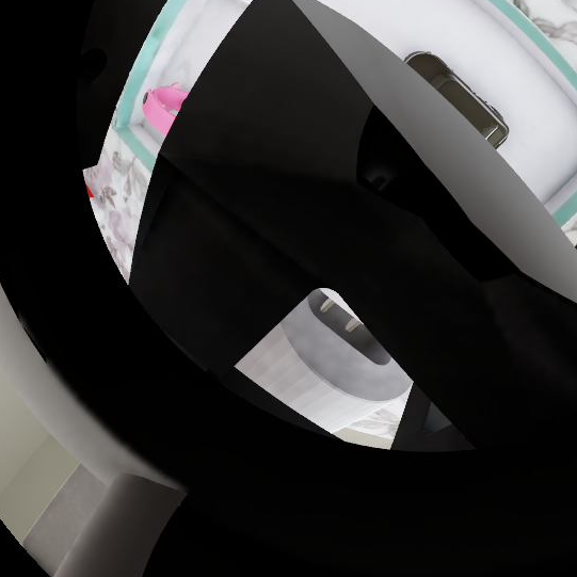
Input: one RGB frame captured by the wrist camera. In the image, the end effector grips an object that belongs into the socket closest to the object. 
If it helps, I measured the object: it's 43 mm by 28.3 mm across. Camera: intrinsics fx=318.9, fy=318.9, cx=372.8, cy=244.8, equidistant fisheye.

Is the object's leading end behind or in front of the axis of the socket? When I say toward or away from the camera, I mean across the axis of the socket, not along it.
In front
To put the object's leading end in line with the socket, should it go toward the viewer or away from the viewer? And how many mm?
14.8 mm away
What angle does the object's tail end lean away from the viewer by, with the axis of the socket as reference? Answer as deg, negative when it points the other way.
1
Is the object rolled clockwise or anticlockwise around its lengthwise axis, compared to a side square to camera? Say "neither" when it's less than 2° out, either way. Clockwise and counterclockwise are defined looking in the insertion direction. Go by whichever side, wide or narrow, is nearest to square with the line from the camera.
Anticlockwise
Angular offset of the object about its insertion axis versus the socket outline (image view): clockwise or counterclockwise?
counterclockwise
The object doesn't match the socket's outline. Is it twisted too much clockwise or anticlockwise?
anticlockwise
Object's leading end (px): (334, 319)
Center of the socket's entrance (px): (354, 319)
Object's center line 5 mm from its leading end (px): (342, 312)
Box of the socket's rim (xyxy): [307, 275, 394, 365]
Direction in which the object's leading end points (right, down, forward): [-0.66, 0.65, 0.38]
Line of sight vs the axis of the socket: 55°
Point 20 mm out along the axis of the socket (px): (385, 292)
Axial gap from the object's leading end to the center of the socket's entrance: 2.8 mm
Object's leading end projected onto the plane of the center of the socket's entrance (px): (330, 323)
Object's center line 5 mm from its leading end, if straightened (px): (342, 312)
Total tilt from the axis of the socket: 1°
